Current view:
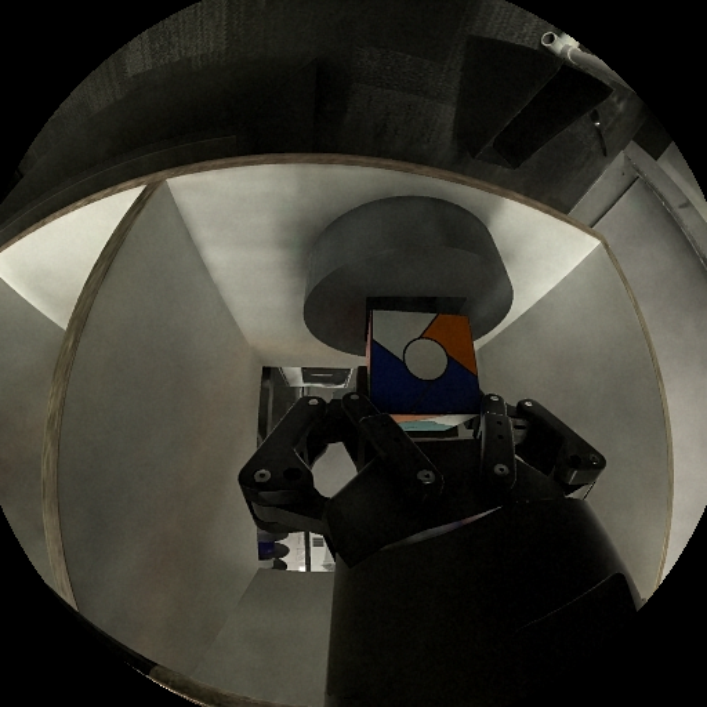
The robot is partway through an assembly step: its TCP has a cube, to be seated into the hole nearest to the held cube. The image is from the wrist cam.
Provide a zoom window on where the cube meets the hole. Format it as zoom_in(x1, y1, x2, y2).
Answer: zoom_in(290, 230, 510, 450)
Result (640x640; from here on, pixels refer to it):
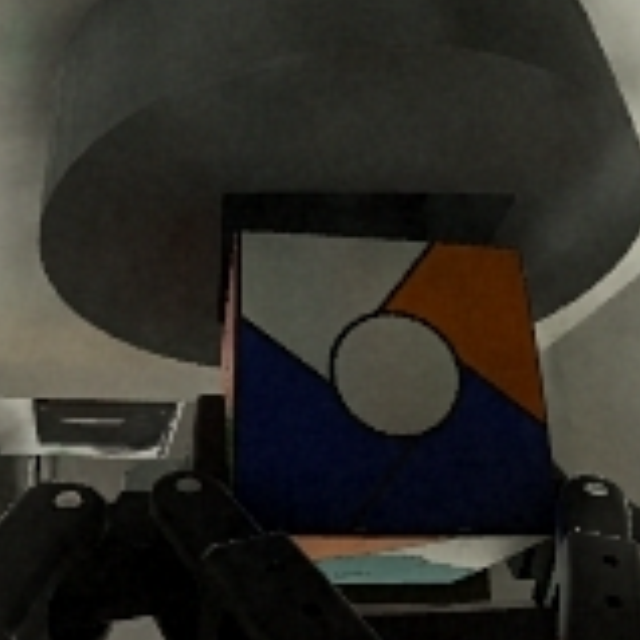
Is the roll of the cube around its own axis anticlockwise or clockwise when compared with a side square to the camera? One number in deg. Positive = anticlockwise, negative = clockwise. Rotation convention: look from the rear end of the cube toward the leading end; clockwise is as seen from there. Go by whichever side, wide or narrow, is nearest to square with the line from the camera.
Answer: -13
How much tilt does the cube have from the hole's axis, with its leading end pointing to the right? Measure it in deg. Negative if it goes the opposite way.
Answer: 3
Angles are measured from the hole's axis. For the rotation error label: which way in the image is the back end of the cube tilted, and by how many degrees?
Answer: Left, 3°
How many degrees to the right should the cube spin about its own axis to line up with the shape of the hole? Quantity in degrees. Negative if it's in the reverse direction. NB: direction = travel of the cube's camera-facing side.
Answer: -2
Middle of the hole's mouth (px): (351, 265)
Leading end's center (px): (355, 306)
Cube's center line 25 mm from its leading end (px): (361, 411)
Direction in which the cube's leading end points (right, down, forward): [0.04, -0.91, 0.41]
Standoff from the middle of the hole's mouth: 8 mm
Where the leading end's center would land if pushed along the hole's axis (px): (351, 272)
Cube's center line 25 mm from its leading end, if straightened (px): (367, 413)
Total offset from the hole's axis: 3 mm
